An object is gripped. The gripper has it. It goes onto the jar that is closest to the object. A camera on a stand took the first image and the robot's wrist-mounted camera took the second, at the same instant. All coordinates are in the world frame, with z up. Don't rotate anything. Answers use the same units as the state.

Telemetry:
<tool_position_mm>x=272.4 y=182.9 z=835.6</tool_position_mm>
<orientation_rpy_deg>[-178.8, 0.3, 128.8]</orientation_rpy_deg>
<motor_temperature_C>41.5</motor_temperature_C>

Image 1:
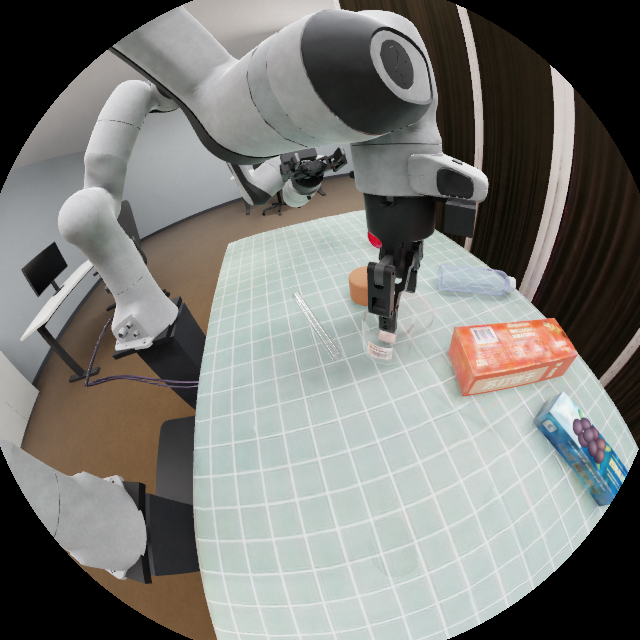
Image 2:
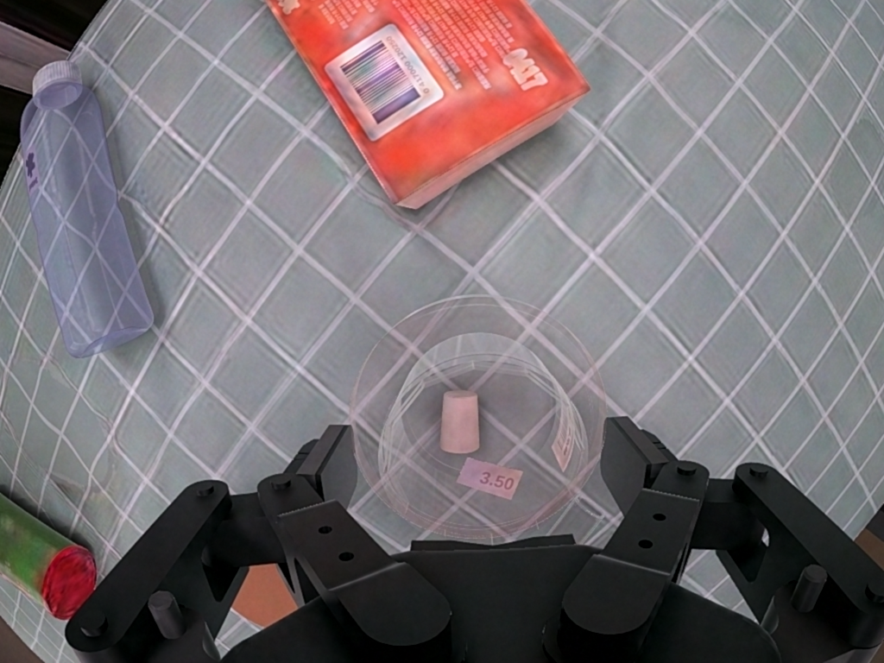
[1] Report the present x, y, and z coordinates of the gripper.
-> x=272.4 y=182.9 z=835.6
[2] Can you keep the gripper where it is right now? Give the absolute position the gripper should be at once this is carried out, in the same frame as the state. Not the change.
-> x=272.4 y=182.9 z=835.6
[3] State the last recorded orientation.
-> [-178.8, 0.3, 128.8]
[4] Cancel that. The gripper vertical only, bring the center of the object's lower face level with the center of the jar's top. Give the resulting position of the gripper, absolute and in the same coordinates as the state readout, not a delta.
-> x=272.4 y=182.9 z=825.2
